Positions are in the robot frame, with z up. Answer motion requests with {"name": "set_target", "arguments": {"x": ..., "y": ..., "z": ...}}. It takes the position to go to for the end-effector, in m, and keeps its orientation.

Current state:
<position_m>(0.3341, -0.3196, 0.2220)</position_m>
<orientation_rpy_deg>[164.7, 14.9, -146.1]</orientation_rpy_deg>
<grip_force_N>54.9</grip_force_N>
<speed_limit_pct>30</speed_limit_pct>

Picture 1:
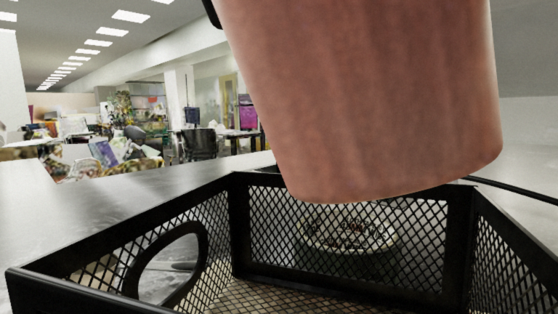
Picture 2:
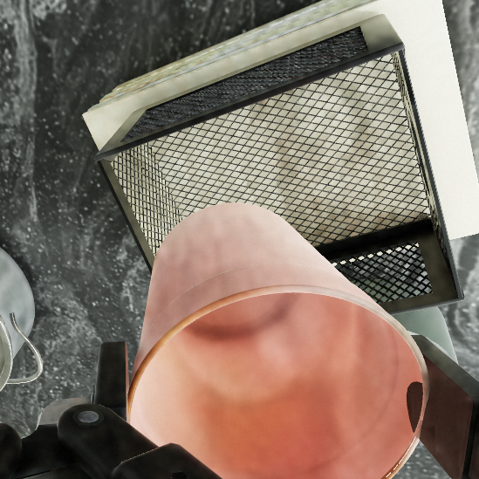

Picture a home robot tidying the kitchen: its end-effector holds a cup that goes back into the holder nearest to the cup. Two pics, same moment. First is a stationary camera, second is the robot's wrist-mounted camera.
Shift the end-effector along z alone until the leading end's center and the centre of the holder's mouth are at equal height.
{"name": "set_target", "arguments": {"x": 0.3341, "y": -0.3196, "z": 0.2091}}
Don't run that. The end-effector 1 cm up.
{"name": "set_target", "arguments": {"x": 0.3341, "y": -0.3196, "z": 0.2320}}
